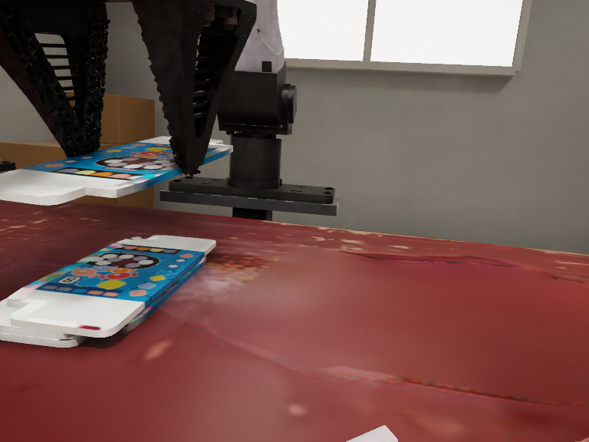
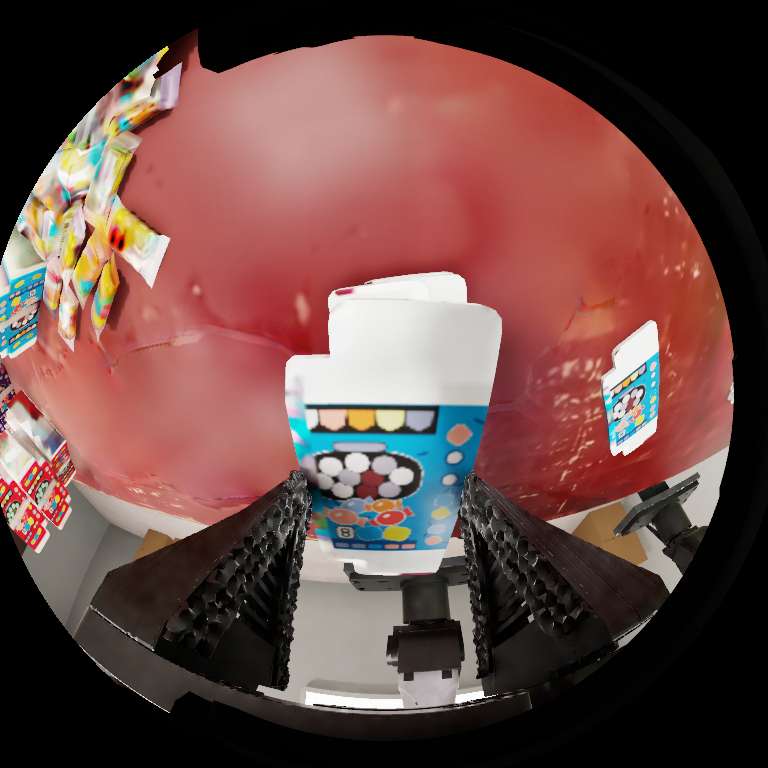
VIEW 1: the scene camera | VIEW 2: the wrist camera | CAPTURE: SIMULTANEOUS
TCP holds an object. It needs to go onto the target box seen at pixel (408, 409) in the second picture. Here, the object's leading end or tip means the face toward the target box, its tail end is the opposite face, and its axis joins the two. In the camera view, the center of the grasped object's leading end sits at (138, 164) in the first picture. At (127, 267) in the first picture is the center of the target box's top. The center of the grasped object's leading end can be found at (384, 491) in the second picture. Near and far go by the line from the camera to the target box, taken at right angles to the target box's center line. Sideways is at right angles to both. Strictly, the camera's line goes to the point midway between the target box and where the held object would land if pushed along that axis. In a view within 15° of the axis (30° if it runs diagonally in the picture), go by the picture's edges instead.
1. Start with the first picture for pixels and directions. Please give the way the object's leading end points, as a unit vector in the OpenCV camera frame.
[-0.03, 0.94, 0.34]
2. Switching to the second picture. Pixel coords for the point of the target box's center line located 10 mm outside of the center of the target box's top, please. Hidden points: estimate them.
(410, 421)
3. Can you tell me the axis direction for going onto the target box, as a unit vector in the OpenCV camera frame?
[0.01, -0.54, 0.84]
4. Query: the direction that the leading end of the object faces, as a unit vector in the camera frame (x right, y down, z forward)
[0.01, -0.43, 0.90]
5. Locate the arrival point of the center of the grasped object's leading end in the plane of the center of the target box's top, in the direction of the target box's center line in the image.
(385, 400)
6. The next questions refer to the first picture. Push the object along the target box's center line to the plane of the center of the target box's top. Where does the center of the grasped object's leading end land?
(140, 273)
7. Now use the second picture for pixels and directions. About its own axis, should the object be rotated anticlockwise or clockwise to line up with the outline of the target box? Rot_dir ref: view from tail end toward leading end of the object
anticlockwise
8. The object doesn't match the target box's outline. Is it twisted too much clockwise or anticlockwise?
clockwise
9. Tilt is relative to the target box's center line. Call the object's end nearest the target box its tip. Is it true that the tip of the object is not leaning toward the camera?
Yes
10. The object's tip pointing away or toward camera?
away
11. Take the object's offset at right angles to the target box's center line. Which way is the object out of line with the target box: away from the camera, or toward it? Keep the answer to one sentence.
It is out of line toward the camera.
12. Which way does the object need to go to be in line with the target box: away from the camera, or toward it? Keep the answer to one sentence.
It needs to go away from the camera.
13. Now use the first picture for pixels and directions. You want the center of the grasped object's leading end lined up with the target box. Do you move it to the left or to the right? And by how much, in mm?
left, 7 mm
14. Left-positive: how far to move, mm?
7 mm
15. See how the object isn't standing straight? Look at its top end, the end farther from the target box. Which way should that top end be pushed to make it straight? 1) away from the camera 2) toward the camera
1
